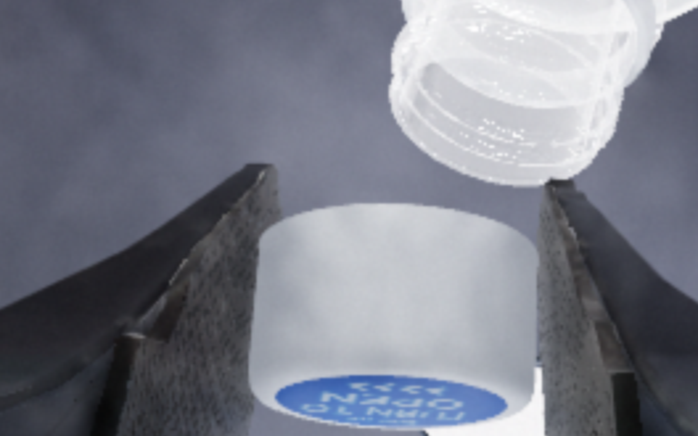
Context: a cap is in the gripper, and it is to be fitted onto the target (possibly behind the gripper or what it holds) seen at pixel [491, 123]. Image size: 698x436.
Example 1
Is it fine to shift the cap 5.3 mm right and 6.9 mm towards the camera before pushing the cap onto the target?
No. Tilt the cap's rear end 15 deg left and 9 deg towards the camera, pivoting on its leading end. Then make that move, and slide it straight on.
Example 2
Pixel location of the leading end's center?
x=398, y=255
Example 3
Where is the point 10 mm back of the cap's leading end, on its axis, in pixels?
x=394, y=343
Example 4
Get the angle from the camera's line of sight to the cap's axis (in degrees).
71
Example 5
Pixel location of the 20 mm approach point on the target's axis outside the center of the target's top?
x=445, y=270
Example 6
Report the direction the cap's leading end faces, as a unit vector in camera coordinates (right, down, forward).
[0.03, -0.90, 0.44]
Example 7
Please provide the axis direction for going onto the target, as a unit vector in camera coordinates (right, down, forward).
[0.27, -0.77, 0.58]
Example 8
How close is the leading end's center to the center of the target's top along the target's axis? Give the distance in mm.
16.3 mm
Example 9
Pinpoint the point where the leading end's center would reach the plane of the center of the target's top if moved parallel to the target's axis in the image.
x=437, y=141
